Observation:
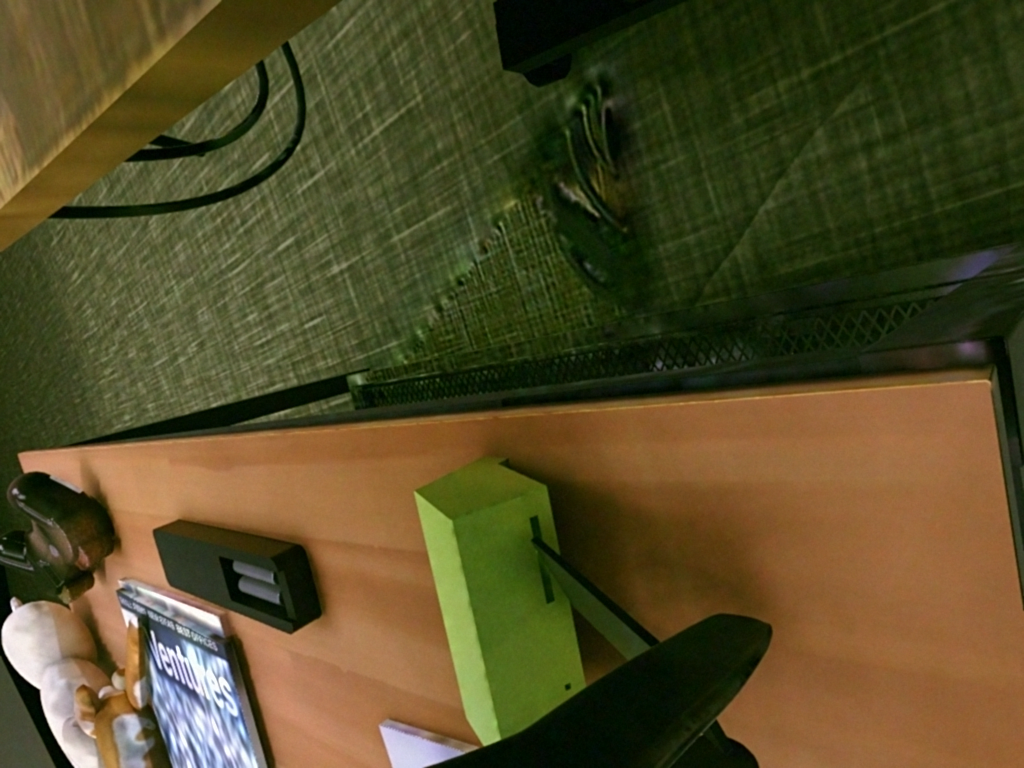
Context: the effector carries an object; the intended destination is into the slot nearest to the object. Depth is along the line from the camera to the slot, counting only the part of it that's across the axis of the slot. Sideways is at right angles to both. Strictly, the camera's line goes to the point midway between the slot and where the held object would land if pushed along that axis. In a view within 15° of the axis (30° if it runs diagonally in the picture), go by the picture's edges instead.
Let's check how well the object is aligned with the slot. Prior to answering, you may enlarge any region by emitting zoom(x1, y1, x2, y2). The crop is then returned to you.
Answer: zoom(490, 470, 740, 720)
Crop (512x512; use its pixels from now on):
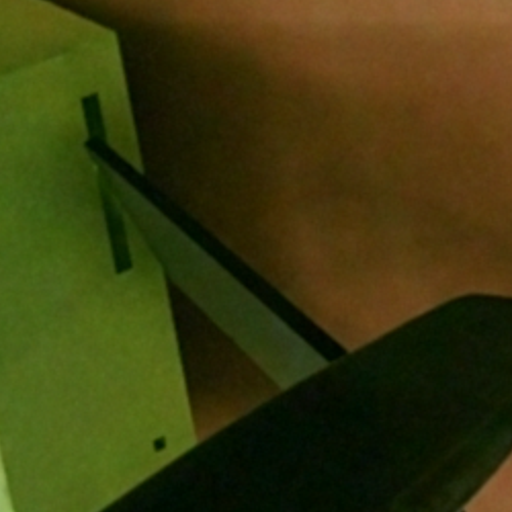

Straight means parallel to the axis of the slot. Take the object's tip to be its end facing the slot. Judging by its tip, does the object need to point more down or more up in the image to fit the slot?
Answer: down

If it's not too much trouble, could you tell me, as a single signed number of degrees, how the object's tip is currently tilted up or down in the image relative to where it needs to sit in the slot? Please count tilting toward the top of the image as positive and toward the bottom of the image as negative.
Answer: +4°

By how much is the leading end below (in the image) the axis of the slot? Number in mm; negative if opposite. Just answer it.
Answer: 0.5

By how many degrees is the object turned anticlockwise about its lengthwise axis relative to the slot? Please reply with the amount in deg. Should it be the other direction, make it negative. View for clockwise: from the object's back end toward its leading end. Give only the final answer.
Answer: 21

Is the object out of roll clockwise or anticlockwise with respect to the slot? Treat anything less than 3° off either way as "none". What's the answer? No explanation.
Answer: anticlockwise

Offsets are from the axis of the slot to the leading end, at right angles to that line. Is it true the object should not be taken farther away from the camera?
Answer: Yes
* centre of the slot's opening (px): (107, 184)
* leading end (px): (129, 203)
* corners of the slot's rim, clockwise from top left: (80, 98), (97, 92), (132, 268), (116, 275)
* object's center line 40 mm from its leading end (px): (283, 346)
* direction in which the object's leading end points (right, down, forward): [-0.36, -0.11, 0.93]
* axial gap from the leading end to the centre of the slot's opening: 2.2 mm
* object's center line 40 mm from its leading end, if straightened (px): (300, 324)
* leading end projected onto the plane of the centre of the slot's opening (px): (121, 198)
